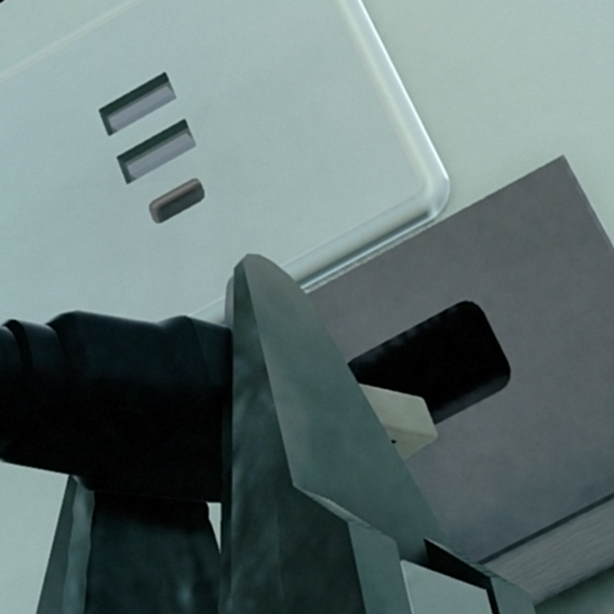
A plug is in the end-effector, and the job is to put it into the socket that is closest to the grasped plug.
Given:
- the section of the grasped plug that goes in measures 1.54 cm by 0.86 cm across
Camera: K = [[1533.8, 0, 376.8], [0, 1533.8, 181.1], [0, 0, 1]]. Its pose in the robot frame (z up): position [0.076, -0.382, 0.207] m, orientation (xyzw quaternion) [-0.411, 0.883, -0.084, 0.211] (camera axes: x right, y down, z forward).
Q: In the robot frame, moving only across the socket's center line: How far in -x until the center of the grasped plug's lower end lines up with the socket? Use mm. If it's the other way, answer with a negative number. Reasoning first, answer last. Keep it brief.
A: Move right ≈ -3.5 mm, along [-0.60, -0.80, 0.00]
Move down in the image ≈ -12.9 mm, along [-0.80, 0.60, 0.00]
x: -3.5 × -0.6 + -12.9 × -0.8 = 12.4 mm
Answer: -12.4
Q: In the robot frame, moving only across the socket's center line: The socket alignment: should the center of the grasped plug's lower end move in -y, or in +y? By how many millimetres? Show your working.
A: Move right ≈ -3.5 mm, along [-0.60, -0.80, 0.00]
Move down in the image ≈ -12.9 mm, along [-0.80, 0.60, 0.00]
y: -3.5 × -0.8 + -12.9 × 0.6 = -4.9 mm
Answer: -y, 4.9 mm
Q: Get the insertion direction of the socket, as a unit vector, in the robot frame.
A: [0.00, 0.00, -1.00]
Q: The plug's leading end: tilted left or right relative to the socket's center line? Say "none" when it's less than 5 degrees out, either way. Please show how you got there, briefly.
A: Leading end at (385, 447)
30 mm back along its center line: (160, 407)
If it were straight, that would be at (270, 383)
The difference has a component of 118.6 px left
At about 11.62 px/mm, that's 118.6 / 11.62 = 10.2 mm
Its rear end leans asin(10.2 / 30) = 20° that way, so its leading end points right
Answer: Right
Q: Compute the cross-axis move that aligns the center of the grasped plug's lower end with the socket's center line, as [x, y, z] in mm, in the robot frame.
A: [12.4, -5.0, 0.0]
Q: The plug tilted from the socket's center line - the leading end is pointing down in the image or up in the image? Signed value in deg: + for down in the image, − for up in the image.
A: -2
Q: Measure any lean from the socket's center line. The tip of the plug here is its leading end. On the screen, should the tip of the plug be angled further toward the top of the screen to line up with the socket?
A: No
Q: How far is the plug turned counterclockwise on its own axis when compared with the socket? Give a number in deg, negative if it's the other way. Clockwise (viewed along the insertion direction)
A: -1
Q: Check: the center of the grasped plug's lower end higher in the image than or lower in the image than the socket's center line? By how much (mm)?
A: Lower, 12.9 mm
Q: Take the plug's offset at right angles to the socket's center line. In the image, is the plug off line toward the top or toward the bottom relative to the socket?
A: Toward the bottom
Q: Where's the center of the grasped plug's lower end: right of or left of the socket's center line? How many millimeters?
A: Right, 3.5 mm
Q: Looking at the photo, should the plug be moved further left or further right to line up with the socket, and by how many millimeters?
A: Further left, 3.5 mm
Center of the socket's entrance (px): (425, 374)
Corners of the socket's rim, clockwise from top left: (336, 367), (474, 293), (517, 381), (375, 456)
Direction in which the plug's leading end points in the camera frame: [0.61, 0.24, 0.76]
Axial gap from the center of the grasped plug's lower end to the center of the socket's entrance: 26.5 mm
